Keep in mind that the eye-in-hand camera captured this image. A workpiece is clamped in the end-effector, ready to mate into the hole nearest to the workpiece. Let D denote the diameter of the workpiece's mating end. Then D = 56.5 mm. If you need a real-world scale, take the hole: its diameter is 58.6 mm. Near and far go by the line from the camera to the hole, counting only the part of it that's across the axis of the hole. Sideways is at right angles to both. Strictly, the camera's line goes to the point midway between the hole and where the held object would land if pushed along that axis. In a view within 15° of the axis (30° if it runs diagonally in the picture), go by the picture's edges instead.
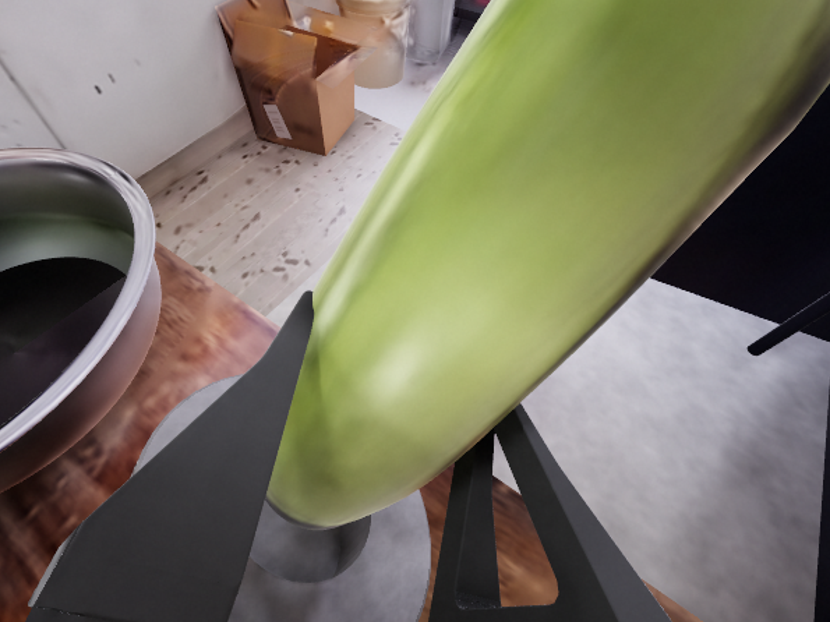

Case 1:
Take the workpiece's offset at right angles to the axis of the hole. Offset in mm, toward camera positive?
-2.3 mm

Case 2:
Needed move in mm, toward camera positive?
2.3 mm

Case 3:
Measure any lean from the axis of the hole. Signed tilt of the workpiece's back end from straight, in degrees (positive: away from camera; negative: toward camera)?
-2°

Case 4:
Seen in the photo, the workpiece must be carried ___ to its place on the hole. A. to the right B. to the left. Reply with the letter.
A

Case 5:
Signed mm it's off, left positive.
3.3 mm

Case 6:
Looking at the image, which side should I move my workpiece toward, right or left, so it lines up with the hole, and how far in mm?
Right, 3.3 mm
